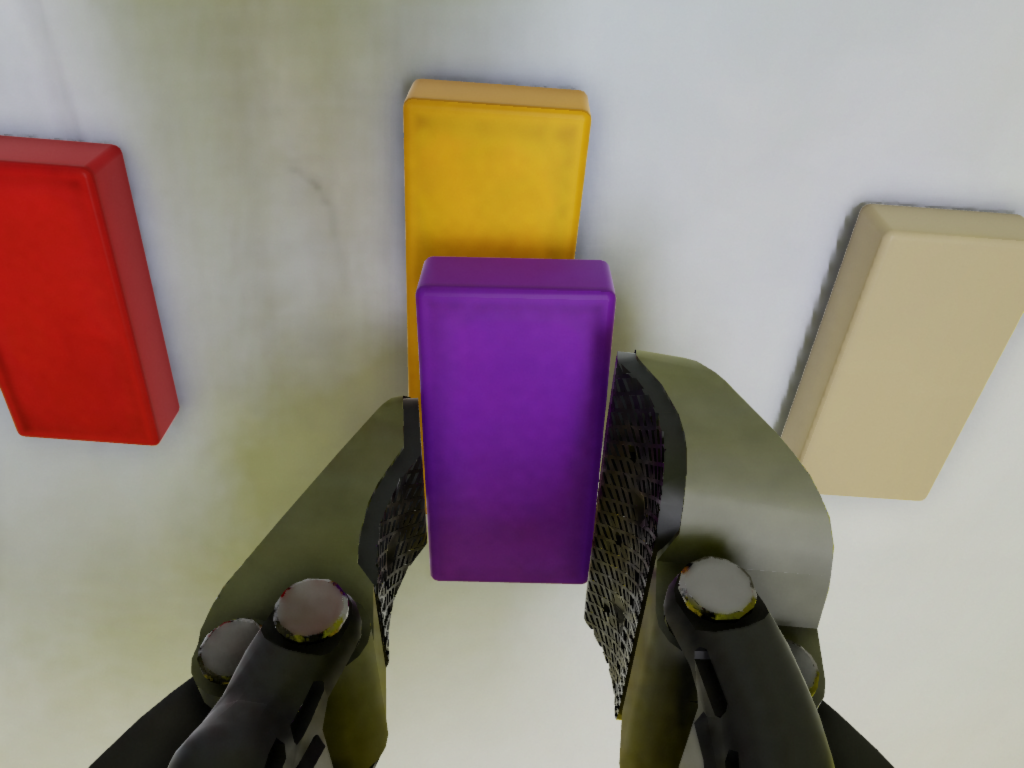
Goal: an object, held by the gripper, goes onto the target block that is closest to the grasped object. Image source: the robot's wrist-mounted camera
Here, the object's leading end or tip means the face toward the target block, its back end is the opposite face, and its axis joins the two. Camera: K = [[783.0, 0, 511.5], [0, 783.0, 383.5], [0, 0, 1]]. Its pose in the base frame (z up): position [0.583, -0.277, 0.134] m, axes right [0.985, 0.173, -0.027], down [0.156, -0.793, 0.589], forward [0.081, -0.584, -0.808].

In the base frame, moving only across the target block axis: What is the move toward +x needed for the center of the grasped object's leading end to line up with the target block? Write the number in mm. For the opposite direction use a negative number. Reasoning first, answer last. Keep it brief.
Move to the right ≈ -5.9 mm, along [0.99, 0.11, 0.00]
Move further from the camera ≈ -5.2 mm, along [0.11, -0.99, 0.00]
x: -5.9 × 0.99 + -5.2 × 0.11 = -6.4 mm
So: -6.4

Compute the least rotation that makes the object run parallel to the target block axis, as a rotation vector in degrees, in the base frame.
[4, 0, 0]

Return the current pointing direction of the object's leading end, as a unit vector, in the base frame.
[0.00, -0.07, -1.00]

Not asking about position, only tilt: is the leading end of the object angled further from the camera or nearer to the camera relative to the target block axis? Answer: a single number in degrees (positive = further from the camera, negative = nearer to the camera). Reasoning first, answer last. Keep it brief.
If it were straight, the object would be seen about 38° from end-on
It's seen about 34° from end-on
Its back end leans 38 - 34 = 4° nearer to the camera, so its leading end points further from the camera
So: 4

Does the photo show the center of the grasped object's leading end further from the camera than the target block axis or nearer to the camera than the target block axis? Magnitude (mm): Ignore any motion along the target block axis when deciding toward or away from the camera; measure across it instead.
further, 5.2 mm

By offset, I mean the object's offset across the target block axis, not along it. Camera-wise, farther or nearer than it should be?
Farther

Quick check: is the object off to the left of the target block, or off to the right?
It's off to the right.

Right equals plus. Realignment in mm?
-5.9 mm

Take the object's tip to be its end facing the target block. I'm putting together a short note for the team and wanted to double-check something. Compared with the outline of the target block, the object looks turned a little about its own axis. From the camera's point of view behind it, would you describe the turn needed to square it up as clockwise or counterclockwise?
Clockwise

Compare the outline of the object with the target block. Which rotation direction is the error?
Counterclockwise

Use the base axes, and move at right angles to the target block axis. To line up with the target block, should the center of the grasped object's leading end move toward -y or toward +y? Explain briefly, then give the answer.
Move to the right ≈ -5.9 mm, along [0.99, 0.11, 0.00]
Move further from the camera ≈ -5.2 mm, along [0.11, -0.99, 0.00]
y: -5.9 × 0.11 + -5.2 × -0.99 = 4.5 mm
So: +y
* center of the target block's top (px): [485, 350]
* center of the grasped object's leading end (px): [513, 412]
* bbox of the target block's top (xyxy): [399, 96, 594, 524]
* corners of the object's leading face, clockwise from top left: [423, 253], [610, 257], [584, 539], [436, 535]
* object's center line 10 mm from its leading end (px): [512, 446]
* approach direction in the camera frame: [0.03, -0.59, 0.81]
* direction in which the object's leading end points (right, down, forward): [0.02, -0.53, 0.85]
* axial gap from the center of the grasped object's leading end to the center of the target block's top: 11.5 mm
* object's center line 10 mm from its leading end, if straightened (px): [511, 449]
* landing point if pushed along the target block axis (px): [514, 374]
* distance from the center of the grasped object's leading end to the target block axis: 7.8 mm
